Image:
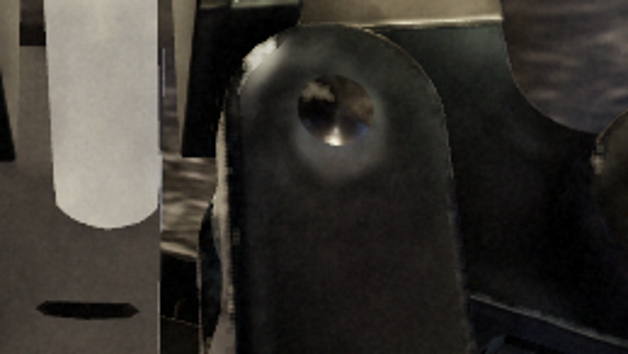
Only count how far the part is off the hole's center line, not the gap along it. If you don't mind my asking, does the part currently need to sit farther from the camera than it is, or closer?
closer
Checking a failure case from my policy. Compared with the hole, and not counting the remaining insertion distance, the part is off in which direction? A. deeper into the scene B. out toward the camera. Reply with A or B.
A
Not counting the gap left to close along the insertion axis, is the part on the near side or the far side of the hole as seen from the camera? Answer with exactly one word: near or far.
far
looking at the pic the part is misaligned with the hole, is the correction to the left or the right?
to the left
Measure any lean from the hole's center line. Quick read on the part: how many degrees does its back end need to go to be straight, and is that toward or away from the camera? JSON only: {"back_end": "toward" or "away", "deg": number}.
{"back_end": "toward", "deg": 8}
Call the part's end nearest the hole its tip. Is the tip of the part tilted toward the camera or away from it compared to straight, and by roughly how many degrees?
Toward the camera, 8°
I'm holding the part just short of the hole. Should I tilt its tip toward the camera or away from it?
Away from the camera.
